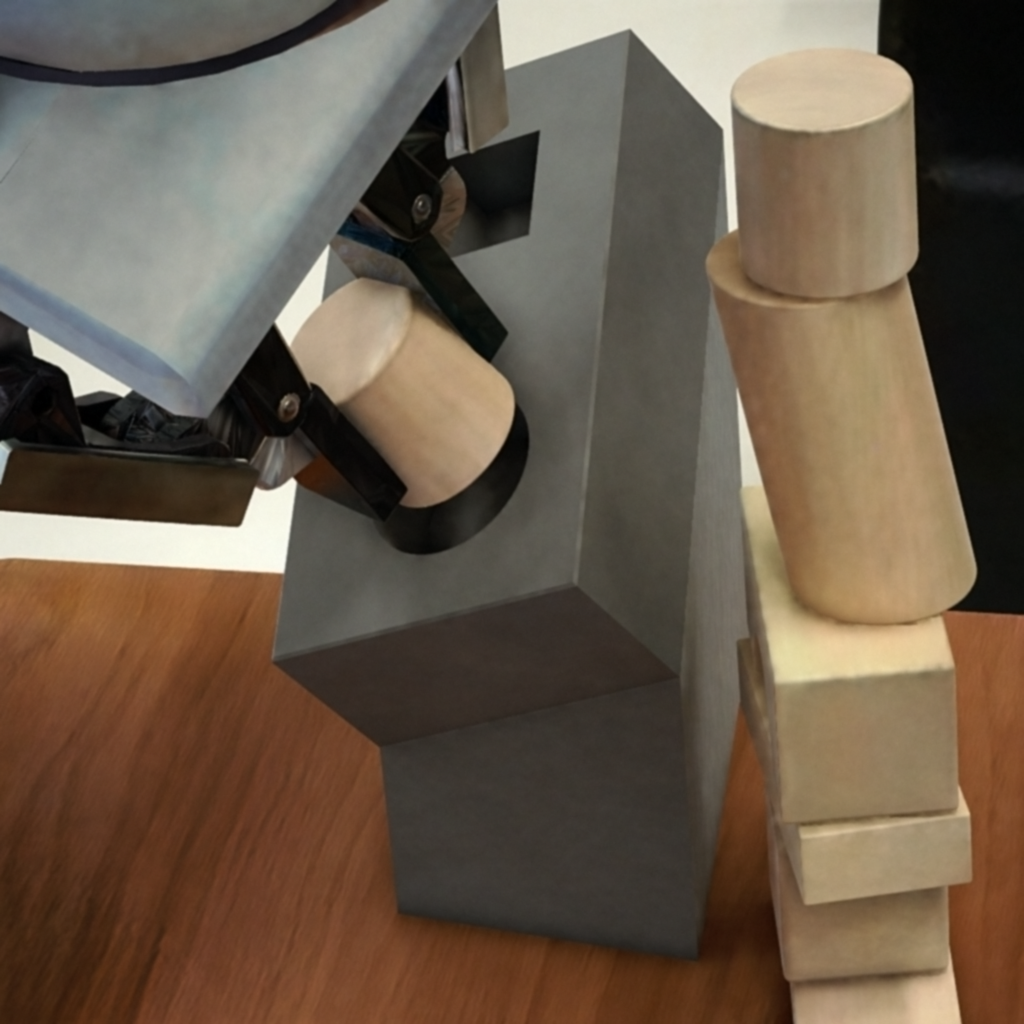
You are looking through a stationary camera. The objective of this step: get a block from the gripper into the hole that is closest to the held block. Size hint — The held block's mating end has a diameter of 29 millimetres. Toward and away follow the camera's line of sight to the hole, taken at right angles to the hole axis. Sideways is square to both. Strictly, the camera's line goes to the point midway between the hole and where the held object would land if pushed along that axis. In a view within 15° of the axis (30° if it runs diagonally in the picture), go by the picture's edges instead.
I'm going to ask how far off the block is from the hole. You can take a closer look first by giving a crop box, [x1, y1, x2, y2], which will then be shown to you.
[220, 270, 580, 630]
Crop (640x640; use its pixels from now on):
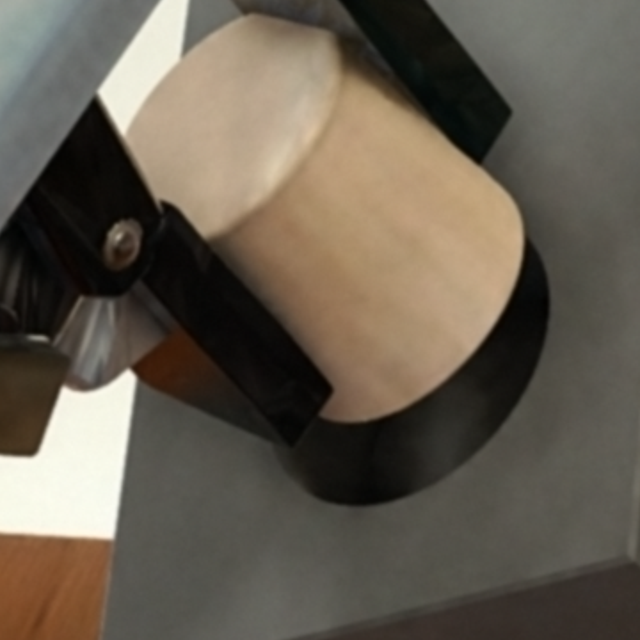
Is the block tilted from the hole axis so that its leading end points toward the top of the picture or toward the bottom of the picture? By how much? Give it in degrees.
down, 1 degree
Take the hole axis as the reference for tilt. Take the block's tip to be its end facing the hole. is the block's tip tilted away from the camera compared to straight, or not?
no
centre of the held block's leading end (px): x=409, y=302
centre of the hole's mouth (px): x=407, y=356
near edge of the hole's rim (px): x=494, y=434
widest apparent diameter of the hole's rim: 340 px
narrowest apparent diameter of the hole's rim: 230 px
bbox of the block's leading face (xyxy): [294, 181, 526, 425]
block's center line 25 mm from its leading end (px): x=250, y=157
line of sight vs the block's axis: 56 degrees
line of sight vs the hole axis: 47 degrees
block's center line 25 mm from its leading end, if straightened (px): x=265, y=173
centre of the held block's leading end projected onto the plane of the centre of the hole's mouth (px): x=425, y=316
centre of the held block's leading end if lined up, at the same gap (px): x=391, y=342
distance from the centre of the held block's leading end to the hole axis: 0.45 cm
